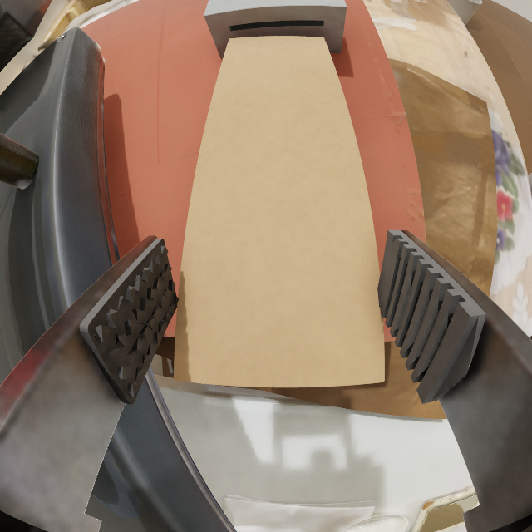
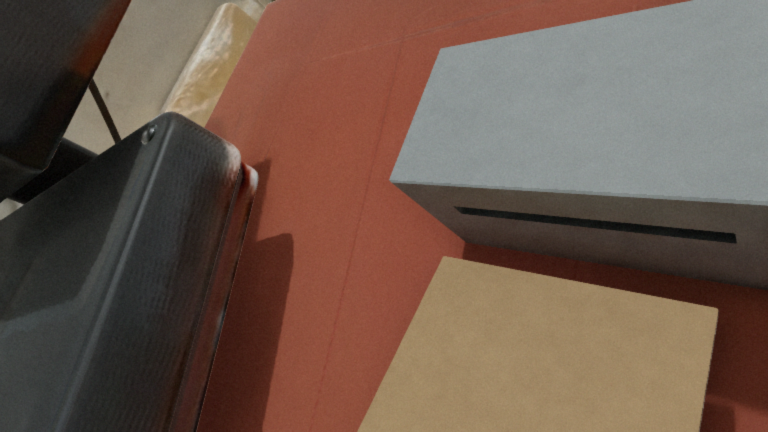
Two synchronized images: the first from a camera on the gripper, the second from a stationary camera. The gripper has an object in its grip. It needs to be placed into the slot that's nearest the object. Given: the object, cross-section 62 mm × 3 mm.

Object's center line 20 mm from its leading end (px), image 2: (530, 357)
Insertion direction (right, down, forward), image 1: [0.02, -1.00, 0.05]
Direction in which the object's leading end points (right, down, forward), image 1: [0.02, -0.96, 0.30]
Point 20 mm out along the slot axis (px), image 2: (547, 300)
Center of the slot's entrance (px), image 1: (276, 23)
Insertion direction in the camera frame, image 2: [0.35, -0.90, 0.25]
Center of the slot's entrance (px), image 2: (568, 221)
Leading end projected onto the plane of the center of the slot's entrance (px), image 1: (276, 26)
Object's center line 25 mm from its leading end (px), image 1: (277, 52)
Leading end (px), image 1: (276, 37)
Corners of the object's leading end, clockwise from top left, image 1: (229, 38), (324, 37), (323, 41), (229, 42)
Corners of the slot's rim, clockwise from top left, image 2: (452, 206), (735, 233), (736, 243), (461, 213)
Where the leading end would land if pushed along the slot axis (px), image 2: (572, 226)
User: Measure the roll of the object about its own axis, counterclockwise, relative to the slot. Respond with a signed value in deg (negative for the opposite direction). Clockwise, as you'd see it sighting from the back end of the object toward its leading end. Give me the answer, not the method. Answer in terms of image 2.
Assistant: -4.2
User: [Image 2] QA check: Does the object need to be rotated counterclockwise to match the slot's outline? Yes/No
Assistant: Yes
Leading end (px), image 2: (557, 280)
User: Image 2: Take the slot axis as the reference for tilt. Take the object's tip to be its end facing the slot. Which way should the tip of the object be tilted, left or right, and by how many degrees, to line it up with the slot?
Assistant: Left, 3.3 degrees
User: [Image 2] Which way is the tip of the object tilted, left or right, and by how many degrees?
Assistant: Right, 3.3 degrees
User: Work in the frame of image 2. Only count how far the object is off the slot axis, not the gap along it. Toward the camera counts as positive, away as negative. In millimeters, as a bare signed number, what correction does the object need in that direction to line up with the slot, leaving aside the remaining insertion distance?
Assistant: 2.7
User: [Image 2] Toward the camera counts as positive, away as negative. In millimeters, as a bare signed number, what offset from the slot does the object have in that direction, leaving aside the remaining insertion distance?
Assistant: -2.7
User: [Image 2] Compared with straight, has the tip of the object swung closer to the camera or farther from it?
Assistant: farther
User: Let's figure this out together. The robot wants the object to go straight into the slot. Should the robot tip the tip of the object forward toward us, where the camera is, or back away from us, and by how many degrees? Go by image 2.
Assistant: Forward toward us, 13.7 degrees.
